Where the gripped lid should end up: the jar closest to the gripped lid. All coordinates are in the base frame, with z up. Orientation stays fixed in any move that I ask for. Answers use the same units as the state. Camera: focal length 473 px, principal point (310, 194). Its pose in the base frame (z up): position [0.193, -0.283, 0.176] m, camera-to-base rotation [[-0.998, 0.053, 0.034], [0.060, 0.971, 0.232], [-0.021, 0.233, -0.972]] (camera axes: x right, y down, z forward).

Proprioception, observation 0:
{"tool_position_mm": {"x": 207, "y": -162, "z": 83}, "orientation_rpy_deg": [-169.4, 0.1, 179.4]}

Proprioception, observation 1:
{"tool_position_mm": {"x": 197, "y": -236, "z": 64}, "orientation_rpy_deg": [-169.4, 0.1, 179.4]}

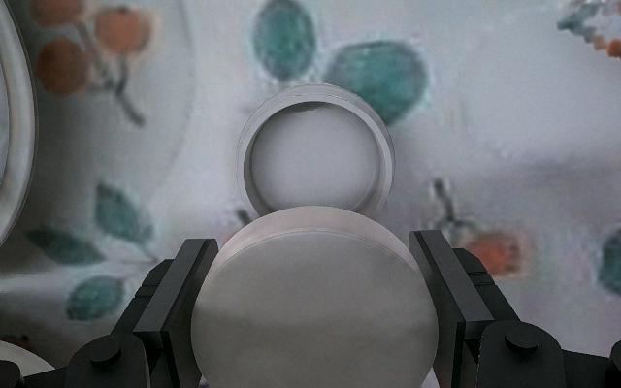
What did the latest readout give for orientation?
[-169.4, 0.1, 179.4]
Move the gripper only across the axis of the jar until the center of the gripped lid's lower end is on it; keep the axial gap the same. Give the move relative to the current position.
{"x": -1, "y": -26, "z": 0}
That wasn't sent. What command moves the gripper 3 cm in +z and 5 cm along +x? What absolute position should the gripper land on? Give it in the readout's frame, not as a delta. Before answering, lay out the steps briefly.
Now at {"x": 197, "y": -236, "z": 64}
Move by {"x": 50, "y": 0, "z": 30}
x: 197 + 50 = 247
y: -236 + 0 = -236
z: 64 + 30 = 94
Answer: {"x": 247, "y": -236, "z": 94}
